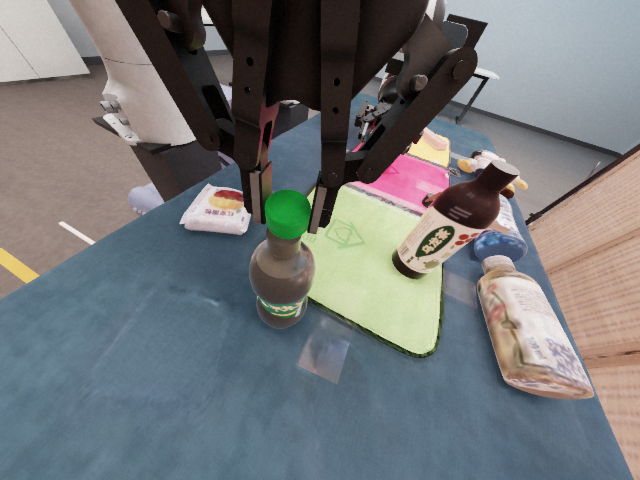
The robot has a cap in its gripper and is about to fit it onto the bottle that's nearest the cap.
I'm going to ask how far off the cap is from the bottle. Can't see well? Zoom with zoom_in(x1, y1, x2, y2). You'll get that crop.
zoom_in(230, 160, 330, 260)
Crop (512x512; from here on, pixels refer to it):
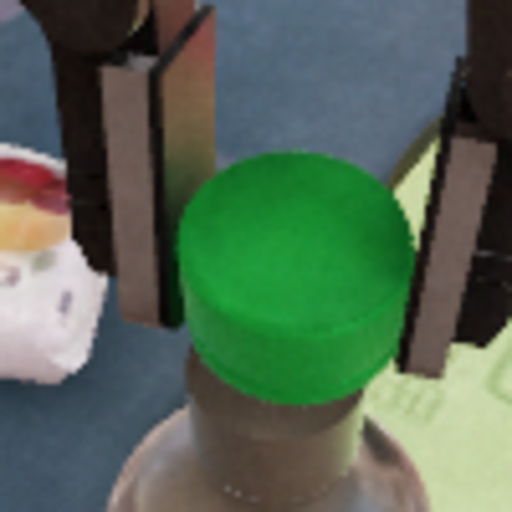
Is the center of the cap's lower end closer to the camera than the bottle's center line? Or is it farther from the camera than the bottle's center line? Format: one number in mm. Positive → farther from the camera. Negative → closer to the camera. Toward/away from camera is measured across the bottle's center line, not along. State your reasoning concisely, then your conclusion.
Bottom at [298, 311], bottle at [278, 368]
Gap along the axis ≈ 6.9 mm
Pushed straight on, it lands at [297, 344]
Its miss has a component of 24.9 px farther from the camera
Scale that way ≈ 5.2 px/mm
Offset = 24.9 / 5.2 = 4.8 mm
Final answer: 4.8
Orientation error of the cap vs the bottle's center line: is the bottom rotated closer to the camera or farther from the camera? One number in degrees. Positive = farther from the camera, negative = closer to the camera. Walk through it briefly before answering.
If it were straight, the cap would be seen about 44° from end-on
It's seen about 33° from end-on
Its tail end leans 44 - 33 = 11° closer to the camera, so its bottom points farther from the camera
Final answer: 11
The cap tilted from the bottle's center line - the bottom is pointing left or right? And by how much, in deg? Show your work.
Bottom at [298, 311]
10 mm back along its center line: [298, 270]
If it were straight, that would be at [301, 259]
The difference has a component of 2.5 px left
At about 7.65 px/mm, that's 2.5 / 7.65 = 0.3 mm
Its tail end leans asin(0.3 / 10) = 2° that way, so its bottom points right
Final answer: right, 2°
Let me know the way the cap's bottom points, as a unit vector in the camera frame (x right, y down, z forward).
[-0.14, 0.46, 0.88]
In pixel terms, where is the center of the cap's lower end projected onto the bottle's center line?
[279, 336]
